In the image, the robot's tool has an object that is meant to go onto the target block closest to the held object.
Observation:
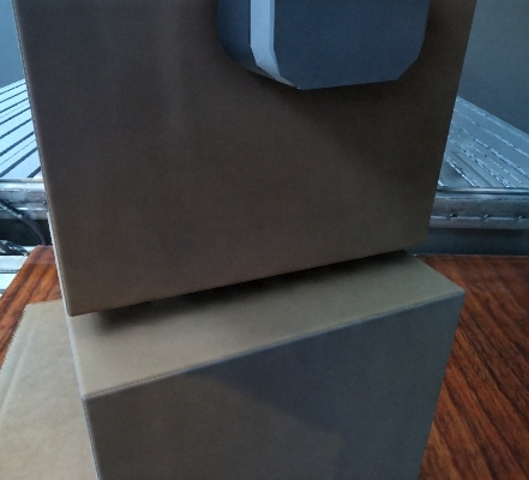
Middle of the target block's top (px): [226, 244]
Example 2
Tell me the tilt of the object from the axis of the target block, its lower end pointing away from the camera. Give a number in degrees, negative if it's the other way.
0
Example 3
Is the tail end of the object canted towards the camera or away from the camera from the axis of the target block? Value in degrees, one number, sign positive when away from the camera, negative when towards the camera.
0
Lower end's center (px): [208, 205]
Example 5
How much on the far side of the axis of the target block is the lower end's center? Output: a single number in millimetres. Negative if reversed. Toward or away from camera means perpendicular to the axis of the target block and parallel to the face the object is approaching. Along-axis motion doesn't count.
11
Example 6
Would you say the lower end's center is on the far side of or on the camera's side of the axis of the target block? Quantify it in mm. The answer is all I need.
Far side, 11 mm
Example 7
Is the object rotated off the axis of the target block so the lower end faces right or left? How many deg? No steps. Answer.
Left, 1°
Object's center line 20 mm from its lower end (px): [208, 106]
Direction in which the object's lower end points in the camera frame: [-0.02, 0.89, 0.46]
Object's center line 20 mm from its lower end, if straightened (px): [206, 106]
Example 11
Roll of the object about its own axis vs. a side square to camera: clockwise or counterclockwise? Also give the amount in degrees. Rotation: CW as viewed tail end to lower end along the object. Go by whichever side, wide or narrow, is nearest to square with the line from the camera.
Counterclockwise, 19°
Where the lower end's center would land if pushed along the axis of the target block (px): [209, 220]
